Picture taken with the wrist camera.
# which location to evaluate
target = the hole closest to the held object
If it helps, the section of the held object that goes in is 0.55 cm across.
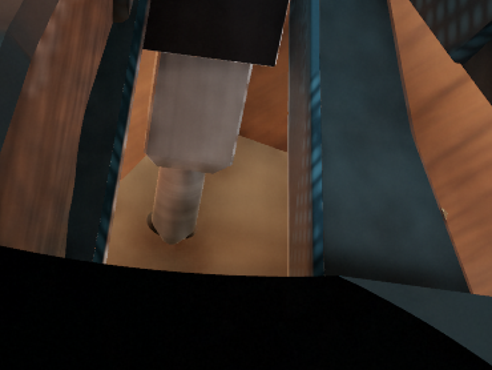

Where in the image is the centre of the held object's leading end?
(170, 238)
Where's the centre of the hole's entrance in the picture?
(172, 223)
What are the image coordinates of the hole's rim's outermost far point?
(174, 208)
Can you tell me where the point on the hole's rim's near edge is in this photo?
(169, 238)
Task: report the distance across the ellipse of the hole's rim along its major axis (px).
52 px
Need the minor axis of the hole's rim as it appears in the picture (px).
30 px
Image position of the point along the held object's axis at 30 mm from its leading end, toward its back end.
(205, 38)
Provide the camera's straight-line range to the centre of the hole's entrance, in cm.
13.1 cm
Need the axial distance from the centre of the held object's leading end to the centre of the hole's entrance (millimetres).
2.1 mm
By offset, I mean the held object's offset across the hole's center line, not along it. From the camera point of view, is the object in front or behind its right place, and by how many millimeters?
In front, 6.4 mm
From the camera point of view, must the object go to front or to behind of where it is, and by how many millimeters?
To behind, 6.4 mm
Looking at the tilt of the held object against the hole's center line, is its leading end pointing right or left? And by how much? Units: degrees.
right, 1 degree
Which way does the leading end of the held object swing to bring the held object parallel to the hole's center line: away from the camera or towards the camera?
towards
